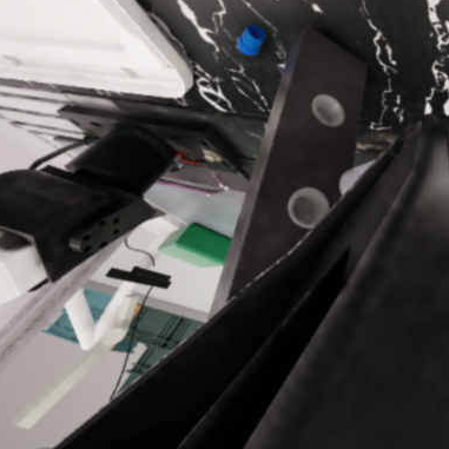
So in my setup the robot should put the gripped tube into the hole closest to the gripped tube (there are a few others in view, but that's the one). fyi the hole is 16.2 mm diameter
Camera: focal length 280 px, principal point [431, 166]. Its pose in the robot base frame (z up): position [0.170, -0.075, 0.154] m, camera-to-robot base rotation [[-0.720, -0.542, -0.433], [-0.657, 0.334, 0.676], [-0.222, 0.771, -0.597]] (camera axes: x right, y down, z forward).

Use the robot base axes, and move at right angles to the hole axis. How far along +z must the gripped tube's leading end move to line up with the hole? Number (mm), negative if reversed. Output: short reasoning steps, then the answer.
Move down in the image ≈ 0.1 mm, along [-0.81, 0.07, 0.59]
Move farther from the camera ≈ 4.1 mm, along [-0.58, 0.05, -0.81]
z: 0.1 × 0.59 + 4.1 × -0.81 = -3.3 mm
Final answer: -3.3
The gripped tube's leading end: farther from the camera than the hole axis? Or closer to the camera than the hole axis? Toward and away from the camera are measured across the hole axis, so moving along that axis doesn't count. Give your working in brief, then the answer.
Leading end at [355, 186], hole at [309, 207]
Gap along the axis ≈ 45.3 mm
Pushed straight in, it lands at [301, 210]
Its miss has a component of 9.1 px closer to the camera
Scale that way ≈ 2.19 px/mm
Offset = 9.1 / 2.19 = 4.2 mm
Final answer: Closer
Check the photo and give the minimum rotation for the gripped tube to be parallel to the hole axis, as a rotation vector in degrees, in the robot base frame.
[2, 0, 3]
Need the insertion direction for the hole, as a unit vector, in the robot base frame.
[0.08, 1.00, 0.00]
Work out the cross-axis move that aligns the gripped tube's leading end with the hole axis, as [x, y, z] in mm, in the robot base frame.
[-2.5, 0.2, -3.3]
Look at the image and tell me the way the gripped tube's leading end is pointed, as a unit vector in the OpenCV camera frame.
[-0.74, 0.23, 0.63]
